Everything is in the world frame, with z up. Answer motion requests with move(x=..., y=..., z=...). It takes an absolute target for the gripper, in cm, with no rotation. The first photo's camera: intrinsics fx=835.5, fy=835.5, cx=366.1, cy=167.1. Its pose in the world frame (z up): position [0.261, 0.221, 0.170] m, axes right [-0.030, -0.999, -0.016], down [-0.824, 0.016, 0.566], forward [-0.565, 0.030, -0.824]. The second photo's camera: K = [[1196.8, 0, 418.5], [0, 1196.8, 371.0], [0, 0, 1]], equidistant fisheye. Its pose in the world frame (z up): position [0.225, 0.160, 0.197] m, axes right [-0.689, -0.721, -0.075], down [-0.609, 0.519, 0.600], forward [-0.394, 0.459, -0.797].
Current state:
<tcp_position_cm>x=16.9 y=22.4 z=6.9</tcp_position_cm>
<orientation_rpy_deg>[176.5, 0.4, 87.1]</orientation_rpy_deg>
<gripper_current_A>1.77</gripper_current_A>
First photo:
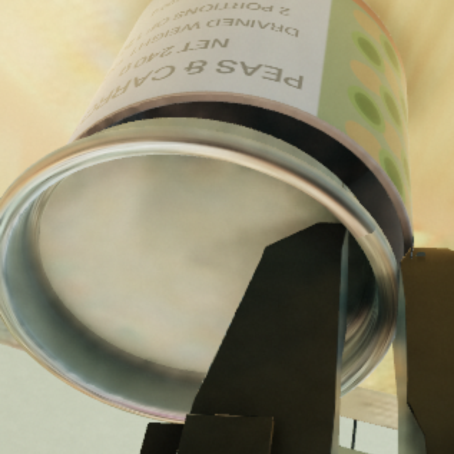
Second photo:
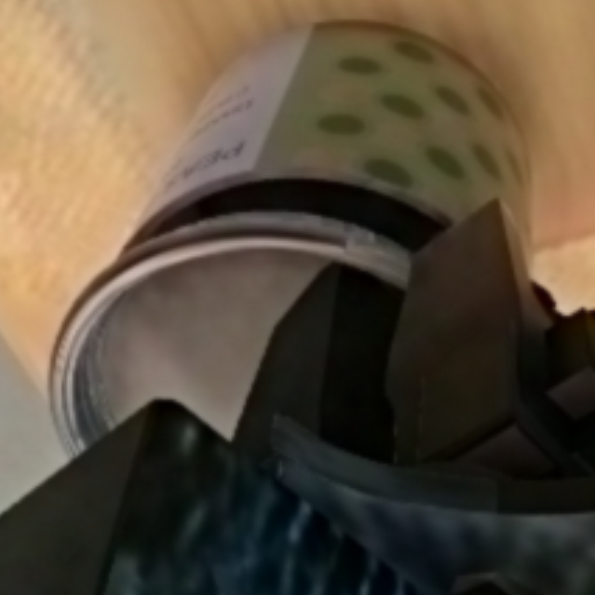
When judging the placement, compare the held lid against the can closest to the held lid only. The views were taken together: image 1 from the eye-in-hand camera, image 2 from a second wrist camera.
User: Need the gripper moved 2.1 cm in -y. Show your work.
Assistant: Now at x=16.9 y=22.4 z=6.9
Move by x=0.0 y=-2.1 z=0.0
x: 16.9 + 0.0 = 16.9
y: 22.4 - 2.1 = 20.3
z: 6.9 + 0.0 = 6.9
Answer: move(x=16.9, y=20.3, z=6.9)
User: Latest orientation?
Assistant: [176.5, 0.4, 87.1]
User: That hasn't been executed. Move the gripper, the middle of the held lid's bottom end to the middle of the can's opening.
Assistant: move(x=16.8, y=22.1, z=6.6)
